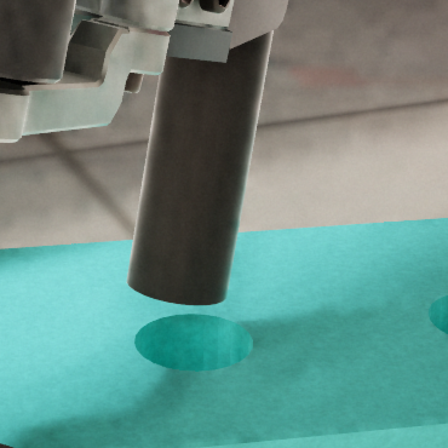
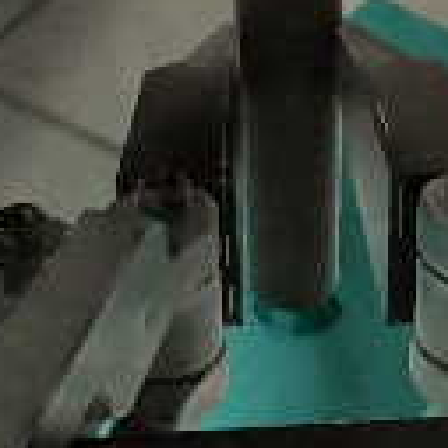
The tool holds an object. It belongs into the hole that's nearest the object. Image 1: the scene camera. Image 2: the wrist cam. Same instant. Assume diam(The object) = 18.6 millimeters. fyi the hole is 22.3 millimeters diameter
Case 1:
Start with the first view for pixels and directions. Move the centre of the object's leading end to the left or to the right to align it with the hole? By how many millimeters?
right, 3.4 mm
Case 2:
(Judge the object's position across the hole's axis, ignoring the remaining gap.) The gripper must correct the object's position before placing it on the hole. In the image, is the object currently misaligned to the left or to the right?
To the left
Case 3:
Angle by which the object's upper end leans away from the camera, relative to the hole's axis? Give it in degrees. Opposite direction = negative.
10
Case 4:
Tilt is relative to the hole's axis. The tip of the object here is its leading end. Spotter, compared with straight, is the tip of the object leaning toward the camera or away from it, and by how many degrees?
Toward the camera, 10°
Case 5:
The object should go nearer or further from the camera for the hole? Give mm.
Further, 2.9 mm.
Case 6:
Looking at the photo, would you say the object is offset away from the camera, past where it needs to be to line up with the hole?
No
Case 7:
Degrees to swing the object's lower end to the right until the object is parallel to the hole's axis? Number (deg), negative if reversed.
8
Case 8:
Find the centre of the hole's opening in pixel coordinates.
(193, 341)
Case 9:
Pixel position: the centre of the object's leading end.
(176, 289)
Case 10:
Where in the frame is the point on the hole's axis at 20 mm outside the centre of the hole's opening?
(196, 245)
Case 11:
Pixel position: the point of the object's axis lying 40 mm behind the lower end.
(212, 76)
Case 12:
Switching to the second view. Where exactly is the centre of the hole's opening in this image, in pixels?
(296, 288)
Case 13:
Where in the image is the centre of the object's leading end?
(291, 276)
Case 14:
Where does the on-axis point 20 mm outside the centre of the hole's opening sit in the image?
(295, 237)
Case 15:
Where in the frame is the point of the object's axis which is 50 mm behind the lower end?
(288, 72)
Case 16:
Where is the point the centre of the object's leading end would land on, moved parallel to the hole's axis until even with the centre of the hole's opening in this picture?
(292, 306)
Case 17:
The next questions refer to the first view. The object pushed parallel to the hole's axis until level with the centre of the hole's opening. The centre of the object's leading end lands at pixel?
(175, 348)
